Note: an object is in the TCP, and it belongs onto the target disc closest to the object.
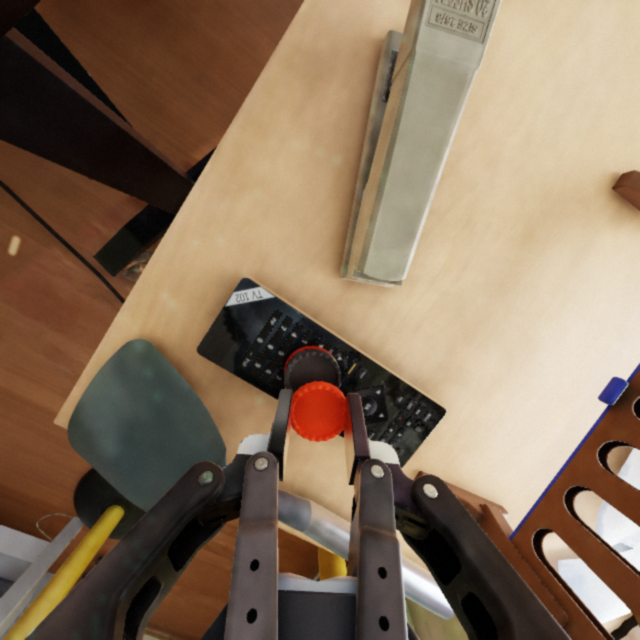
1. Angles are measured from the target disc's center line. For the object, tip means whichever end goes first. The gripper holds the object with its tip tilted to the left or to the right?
The tip is tilted to the right.
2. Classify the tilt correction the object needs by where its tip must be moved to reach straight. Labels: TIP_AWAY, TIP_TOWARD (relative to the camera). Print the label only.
TIP_TOWARD
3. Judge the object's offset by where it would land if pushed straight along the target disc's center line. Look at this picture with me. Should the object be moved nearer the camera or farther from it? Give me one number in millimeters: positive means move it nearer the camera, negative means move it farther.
+15.8 mm
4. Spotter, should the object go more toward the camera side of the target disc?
Yes
